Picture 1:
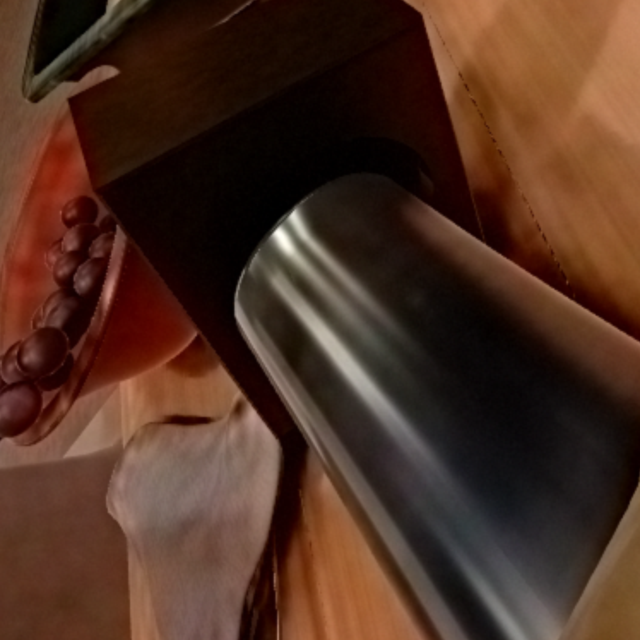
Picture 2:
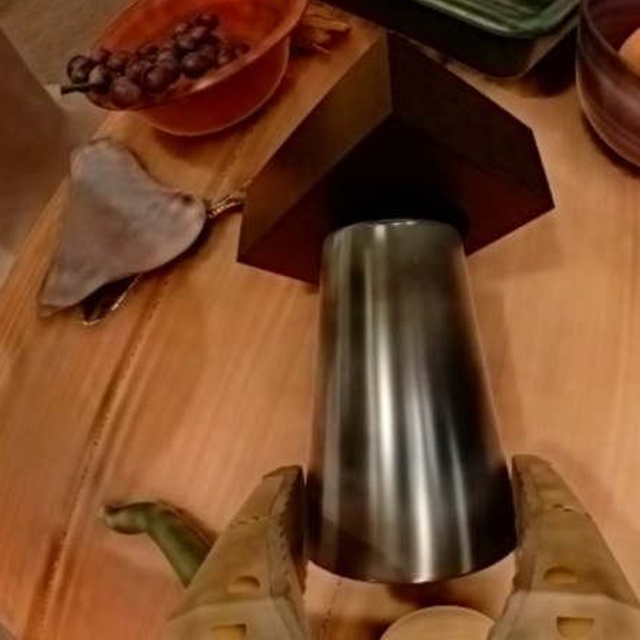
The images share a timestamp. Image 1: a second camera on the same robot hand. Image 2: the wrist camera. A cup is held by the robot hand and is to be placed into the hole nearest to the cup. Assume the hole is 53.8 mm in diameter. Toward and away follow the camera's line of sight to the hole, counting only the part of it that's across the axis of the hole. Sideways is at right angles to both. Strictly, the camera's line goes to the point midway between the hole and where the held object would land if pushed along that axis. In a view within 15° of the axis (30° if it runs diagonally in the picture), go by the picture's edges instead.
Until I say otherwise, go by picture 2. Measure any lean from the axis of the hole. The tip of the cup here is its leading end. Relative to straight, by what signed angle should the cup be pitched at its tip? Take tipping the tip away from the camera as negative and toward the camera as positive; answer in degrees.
-15°
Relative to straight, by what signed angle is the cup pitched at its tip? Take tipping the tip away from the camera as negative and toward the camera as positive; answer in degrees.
+15°
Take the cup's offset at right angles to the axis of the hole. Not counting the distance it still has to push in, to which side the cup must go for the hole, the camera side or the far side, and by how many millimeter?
To the far side, 10.0 mm.
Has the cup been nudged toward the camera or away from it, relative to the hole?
Toward it
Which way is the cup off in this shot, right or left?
It's off to the left.
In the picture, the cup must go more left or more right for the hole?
More right
